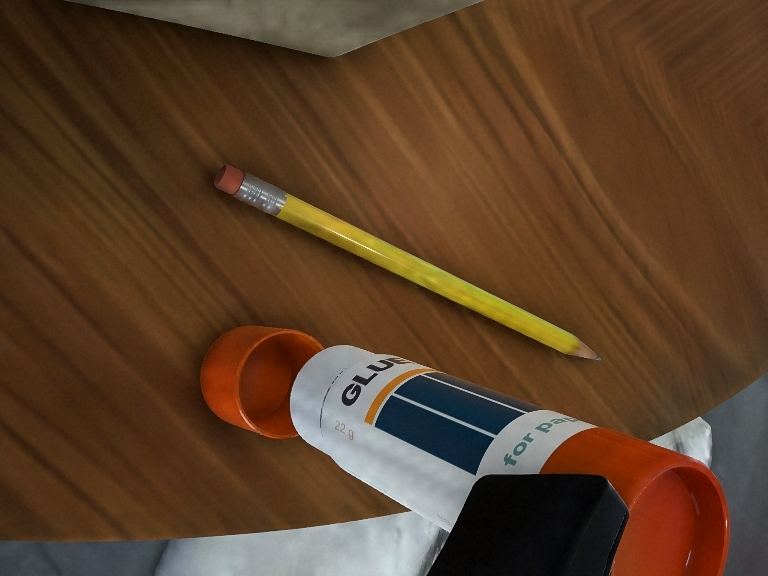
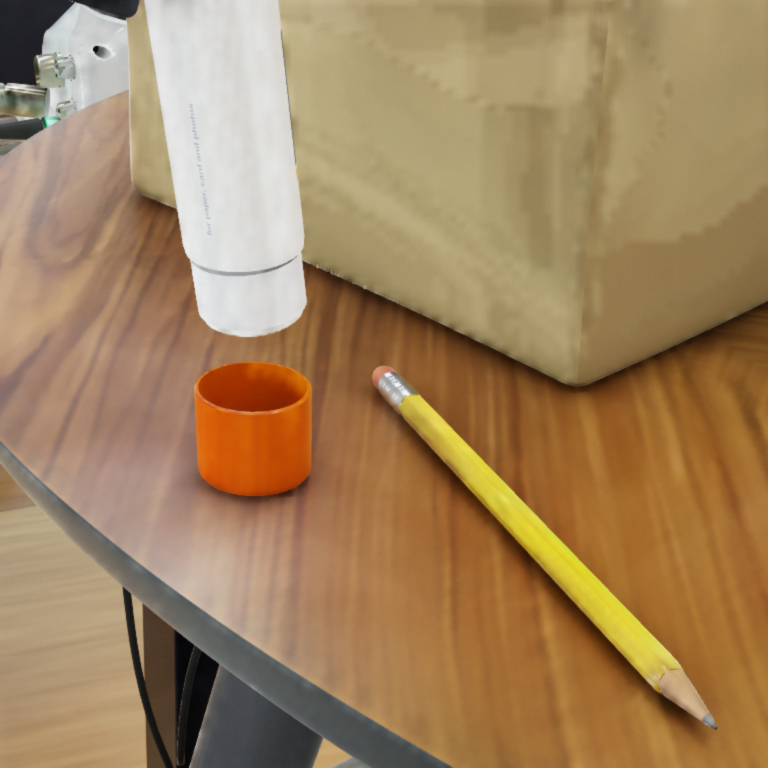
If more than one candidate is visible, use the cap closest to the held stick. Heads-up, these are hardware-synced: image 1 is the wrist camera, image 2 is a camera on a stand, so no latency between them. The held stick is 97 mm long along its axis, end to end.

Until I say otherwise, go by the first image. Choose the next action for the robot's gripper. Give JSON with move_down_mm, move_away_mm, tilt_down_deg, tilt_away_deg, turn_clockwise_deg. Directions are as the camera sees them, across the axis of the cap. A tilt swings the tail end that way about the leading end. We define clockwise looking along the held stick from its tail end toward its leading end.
{"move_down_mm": -0.4, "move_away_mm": -2.0, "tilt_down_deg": -6, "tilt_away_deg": 0, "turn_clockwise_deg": 0}
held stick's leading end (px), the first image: (332, 394)
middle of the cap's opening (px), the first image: (286, 383)
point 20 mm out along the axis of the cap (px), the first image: (326, 391)
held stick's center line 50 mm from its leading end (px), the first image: (464, 449)
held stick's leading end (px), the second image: (254, 315)
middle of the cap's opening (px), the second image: (252, 387)
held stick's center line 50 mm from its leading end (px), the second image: (229, 108)
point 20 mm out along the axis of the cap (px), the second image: (251, 310)
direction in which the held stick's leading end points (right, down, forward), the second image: [0.06, 0.85, 0.52]
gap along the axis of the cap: 19.6 mm
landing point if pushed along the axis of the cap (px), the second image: (255, 391)
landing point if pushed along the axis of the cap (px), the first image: (292, 386)
